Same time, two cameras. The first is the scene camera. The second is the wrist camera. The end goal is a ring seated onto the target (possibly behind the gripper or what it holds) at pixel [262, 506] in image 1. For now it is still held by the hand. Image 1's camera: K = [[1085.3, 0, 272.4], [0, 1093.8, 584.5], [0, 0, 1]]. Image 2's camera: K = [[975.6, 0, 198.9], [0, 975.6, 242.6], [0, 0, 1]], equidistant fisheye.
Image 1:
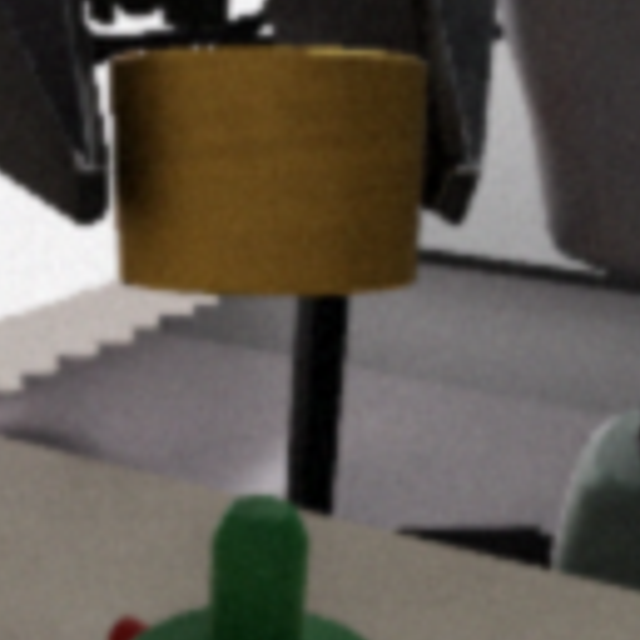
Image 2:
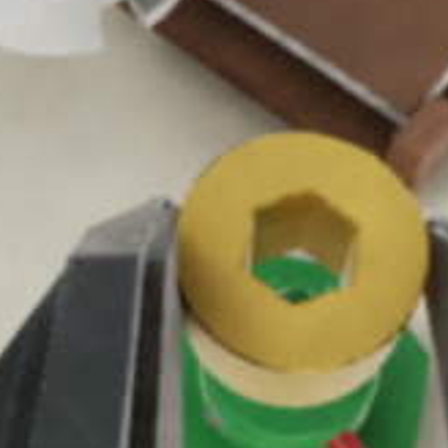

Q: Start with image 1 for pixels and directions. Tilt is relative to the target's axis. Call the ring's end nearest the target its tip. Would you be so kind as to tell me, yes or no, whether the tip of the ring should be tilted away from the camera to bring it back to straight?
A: Yes

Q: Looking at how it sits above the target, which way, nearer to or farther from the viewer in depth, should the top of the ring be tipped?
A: Toward the viewer

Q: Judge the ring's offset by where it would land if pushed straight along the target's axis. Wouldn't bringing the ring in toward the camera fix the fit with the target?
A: Yes

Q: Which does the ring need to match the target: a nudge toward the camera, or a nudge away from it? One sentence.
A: It needs a nudge toward the camera.

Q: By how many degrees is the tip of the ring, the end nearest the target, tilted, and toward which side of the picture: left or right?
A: 2° to the right
